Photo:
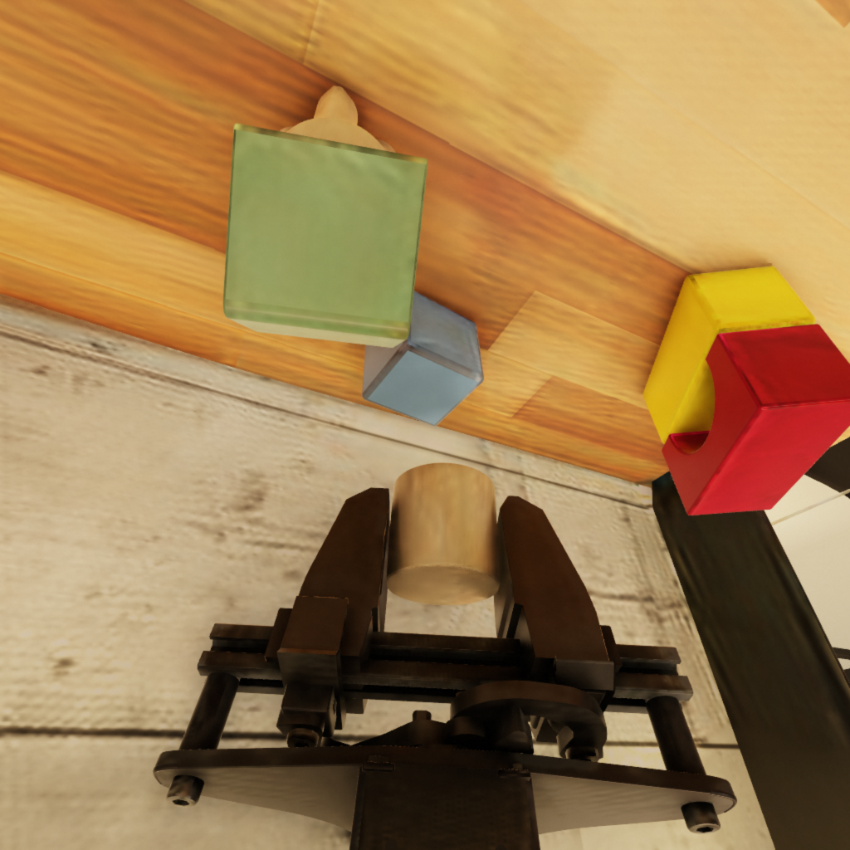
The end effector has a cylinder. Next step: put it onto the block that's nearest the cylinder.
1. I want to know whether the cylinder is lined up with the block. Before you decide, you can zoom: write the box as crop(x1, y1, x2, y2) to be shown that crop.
crop(260, 270, 650, 660)
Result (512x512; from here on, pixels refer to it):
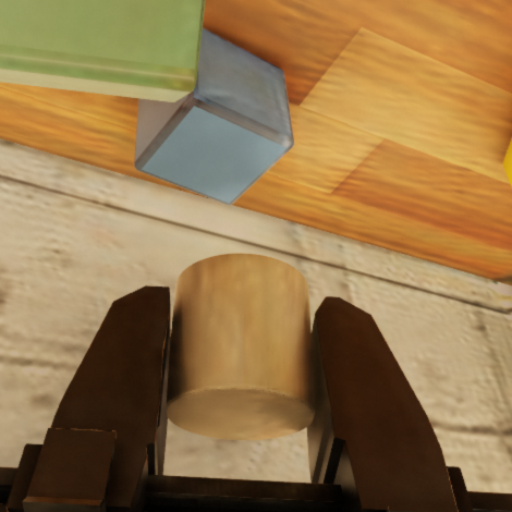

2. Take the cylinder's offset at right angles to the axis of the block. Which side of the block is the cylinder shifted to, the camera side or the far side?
The far side, 5.5 mm.

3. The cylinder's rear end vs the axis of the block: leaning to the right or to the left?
left

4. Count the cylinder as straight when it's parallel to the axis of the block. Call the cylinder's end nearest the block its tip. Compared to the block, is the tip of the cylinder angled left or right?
Right.
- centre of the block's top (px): (213, 158)
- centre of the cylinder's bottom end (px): (241, 288)
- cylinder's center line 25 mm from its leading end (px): (239, 398)
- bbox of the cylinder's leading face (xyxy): [175, 251, 308, 319]
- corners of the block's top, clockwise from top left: (190, 97), (296, 145), (231, 208), (132, 171)
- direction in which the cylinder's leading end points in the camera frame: [0.04, -0.79, 0.61]
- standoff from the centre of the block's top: 34.1 mm
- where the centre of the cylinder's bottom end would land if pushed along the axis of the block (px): (234, 172)
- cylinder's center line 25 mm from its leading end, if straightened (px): (248, 397)
